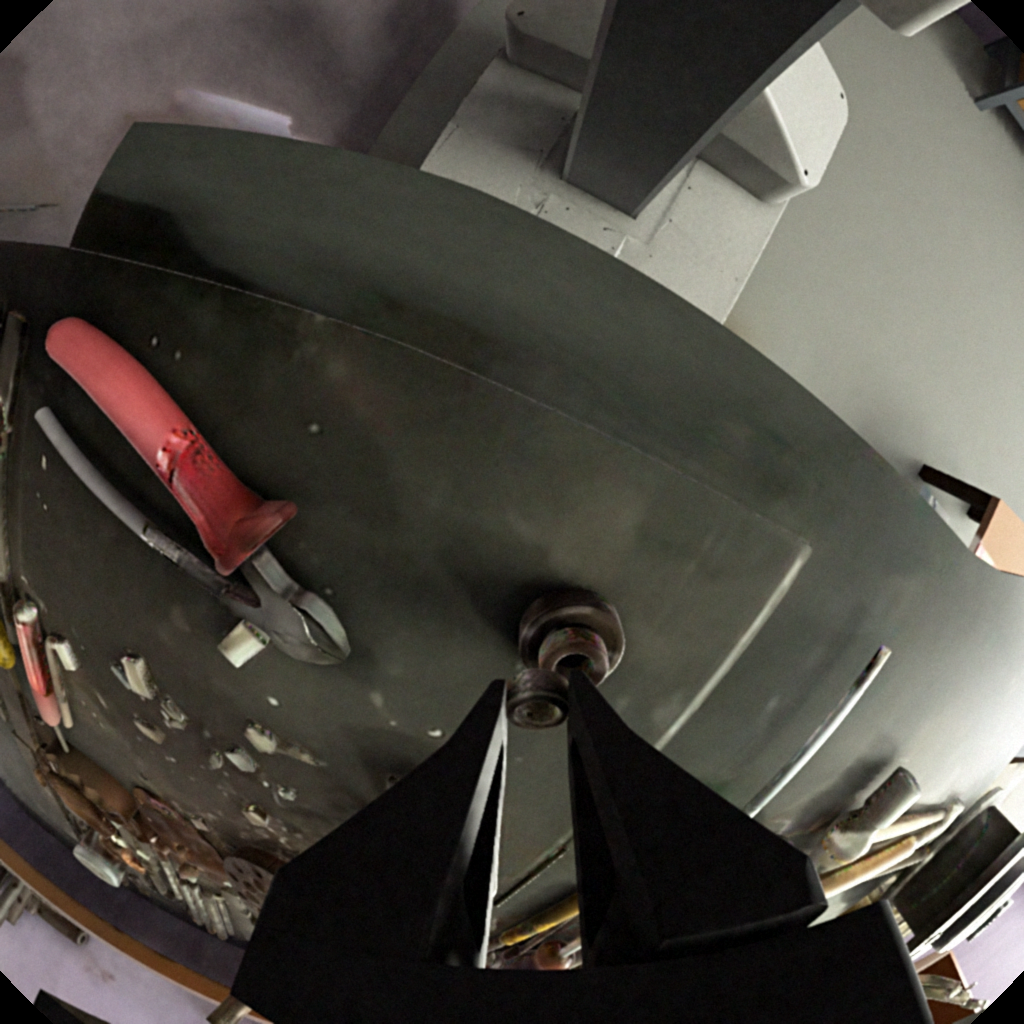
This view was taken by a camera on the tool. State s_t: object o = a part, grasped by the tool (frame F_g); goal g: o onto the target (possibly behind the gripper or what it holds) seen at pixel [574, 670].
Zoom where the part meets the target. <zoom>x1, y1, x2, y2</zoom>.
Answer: <zoom>370, 530, 650, 810</zoom>
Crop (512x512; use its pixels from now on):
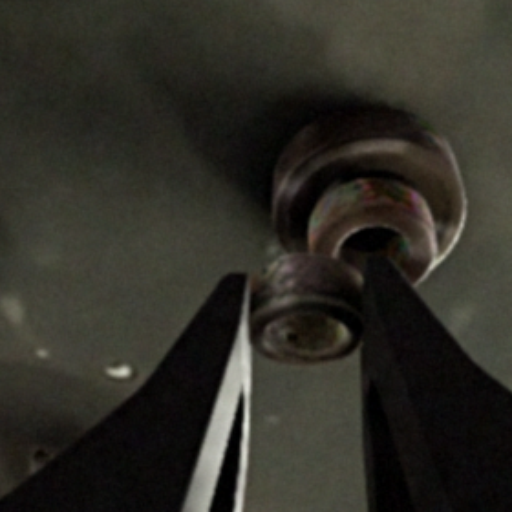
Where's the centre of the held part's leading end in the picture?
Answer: (305, 285)
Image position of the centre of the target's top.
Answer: (374, 257)
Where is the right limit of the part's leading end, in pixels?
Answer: (364, 281)
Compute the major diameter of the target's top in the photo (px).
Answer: 128
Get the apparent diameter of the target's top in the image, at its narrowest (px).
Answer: 96
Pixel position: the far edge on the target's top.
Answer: (376, 303)
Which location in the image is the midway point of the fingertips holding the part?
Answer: (305, 297)
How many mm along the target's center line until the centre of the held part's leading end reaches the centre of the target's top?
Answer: 9.4 mm
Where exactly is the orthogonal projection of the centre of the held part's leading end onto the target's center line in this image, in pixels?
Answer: (379, 299)
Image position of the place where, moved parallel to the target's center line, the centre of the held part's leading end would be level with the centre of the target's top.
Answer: (304, 243)
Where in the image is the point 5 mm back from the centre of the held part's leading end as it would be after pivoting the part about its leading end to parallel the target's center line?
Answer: (306, 309)
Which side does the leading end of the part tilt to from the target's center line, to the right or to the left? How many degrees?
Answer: 2° right
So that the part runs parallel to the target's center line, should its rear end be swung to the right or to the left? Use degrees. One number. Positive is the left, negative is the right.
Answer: -2
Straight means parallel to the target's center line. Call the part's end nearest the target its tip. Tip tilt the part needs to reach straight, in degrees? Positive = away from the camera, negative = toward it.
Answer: +11°
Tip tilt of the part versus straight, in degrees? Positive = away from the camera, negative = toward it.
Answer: -11°
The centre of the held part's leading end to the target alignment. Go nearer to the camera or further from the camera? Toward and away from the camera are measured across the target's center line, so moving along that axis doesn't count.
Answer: further
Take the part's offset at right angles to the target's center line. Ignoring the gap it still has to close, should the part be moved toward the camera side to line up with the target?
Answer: No
